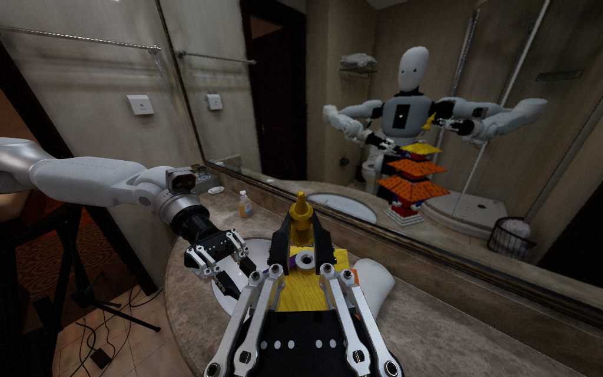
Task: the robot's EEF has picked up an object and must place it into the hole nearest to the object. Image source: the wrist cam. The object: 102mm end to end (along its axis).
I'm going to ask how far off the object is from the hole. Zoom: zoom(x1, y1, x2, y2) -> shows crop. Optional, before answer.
zoom(250, 200, 350, 300)
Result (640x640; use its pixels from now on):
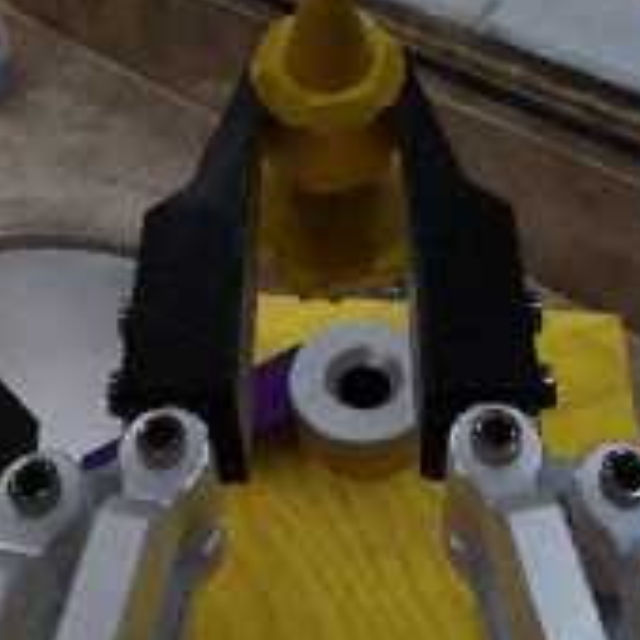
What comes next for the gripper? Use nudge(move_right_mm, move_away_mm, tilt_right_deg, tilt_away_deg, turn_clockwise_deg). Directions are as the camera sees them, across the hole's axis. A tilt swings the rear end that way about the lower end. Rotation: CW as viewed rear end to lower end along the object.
nudge(5.2, -6.4, -1, 20, 0)
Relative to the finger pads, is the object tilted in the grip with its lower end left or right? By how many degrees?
1 deg left
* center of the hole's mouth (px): (364, 377)
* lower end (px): (334, 296)
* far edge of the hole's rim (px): (362, 348)
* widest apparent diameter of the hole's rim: 74 px
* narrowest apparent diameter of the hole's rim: 59 px
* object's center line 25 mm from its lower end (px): (332, 234)
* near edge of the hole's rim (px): (365, 408)
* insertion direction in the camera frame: [0.04, 0.89, 0.45]
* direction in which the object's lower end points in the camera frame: [0.01, 0.68, 0.73]
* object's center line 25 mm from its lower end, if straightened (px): (329, 196)
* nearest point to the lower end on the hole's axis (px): (362, 319)
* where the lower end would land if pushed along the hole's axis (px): (336, 353)
